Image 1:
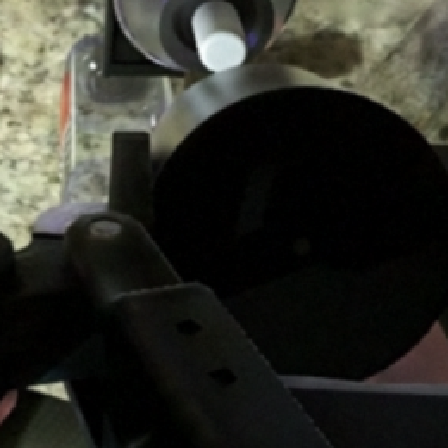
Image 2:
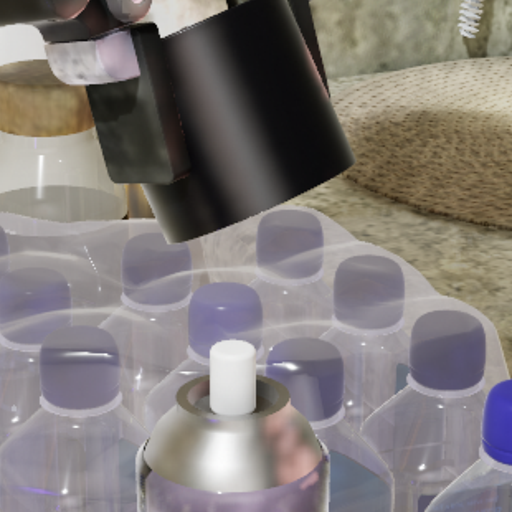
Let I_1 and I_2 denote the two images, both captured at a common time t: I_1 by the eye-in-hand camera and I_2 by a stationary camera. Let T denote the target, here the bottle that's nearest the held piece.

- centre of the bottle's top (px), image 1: (224, 54)
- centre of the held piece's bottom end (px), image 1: (260, 184)
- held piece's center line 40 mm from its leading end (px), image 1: (294, 235)
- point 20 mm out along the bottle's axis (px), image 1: (236, 99)
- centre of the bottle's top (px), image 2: (232, 347)
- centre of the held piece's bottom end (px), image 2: (262, 201)
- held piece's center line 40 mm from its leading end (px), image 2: (195, 52)
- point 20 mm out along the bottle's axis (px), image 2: (232, 275)
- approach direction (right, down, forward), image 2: [-0.04, 0.91, 0.42]
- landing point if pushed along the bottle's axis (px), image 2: (261, 351)
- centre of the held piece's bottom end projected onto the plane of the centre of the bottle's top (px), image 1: (231, 79)
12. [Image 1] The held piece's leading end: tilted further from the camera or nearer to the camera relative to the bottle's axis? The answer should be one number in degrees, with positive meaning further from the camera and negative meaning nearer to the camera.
27.3
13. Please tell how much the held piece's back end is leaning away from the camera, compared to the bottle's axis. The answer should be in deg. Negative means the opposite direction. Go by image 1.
-27.3
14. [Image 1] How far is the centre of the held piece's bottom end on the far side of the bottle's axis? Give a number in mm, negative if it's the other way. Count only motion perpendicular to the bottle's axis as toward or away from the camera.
7.9
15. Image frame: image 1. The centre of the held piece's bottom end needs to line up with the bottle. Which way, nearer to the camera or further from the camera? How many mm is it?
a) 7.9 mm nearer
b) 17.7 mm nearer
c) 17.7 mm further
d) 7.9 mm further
a
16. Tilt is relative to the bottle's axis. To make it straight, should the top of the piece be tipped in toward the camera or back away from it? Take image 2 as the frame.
It should be tipped 14.0 degrees in toward the camera.
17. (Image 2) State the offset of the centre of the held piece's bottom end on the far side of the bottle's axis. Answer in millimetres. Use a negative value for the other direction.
-2.5
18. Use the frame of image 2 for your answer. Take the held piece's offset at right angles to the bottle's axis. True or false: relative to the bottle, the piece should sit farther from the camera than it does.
True
